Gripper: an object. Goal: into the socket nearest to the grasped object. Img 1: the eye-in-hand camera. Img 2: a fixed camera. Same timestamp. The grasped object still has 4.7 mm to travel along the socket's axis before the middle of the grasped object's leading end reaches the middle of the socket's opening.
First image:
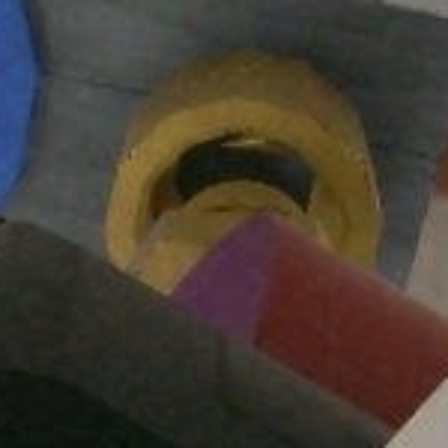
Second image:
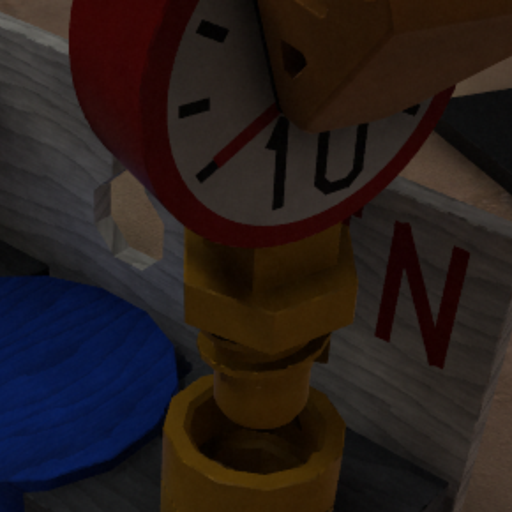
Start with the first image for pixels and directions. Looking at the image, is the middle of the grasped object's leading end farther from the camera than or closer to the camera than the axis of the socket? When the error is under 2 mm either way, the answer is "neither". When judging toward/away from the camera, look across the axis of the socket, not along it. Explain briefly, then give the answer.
The first image: leading end at (242, 240), socket at (241, 230)
The second image: leading end at (260, 401), socket at (255, 424)
Let g be the gap along the axis, d the offset away from the first image's camera, and s the offset to the right in the first image
s ≈ 0.2 mm
In the first image it looks 1.0 mm out along the axis: 0.32 g + 0.95 d = 1.0
In the second image it looks 3.8 mm out along the axis: 0.76 g - 0.6 d - 0.27 s = 3.8
Solving: g = 4.7 mm, d = -0.5 mm
Answer: neither

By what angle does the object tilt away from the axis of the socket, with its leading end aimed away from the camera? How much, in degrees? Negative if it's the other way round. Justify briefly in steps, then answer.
Leading end at (242, 240)
20 mm back along its center line: (236, 322)
If it were straight, that would be at (238, 308)
The difference has a component of 14.2 px farther from the camera
At about 9.82 px/mm, that's 14.2 / 9.82 = 1.4 mm
Its back end leans asin(1.4 / 20) = 4° that way, so its leading end points closer to the camera
Answer: -4

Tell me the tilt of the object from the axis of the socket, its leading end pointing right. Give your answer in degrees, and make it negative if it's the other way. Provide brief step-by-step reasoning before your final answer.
Leading end at (242, 240)
20 mm back along its center line: (236, 322)
If it were straight, that would be at (238, 308)
The difference has a component of 0.7 px left
At about 10.54 px/mm, that's 0.7 / 10.54 = 0.1 mm
Its back end leans asin(0.1 / 20) = 0° that way
Answer: 0
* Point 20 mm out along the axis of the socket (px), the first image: (237, 296)
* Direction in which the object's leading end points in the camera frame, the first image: [0.10, -0.36, 0.93]
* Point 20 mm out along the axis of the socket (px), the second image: (265, 324)
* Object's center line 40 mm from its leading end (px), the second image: (273, 185)
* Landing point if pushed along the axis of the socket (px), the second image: (257, 423)
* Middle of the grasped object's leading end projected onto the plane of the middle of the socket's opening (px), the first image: (243, 226)
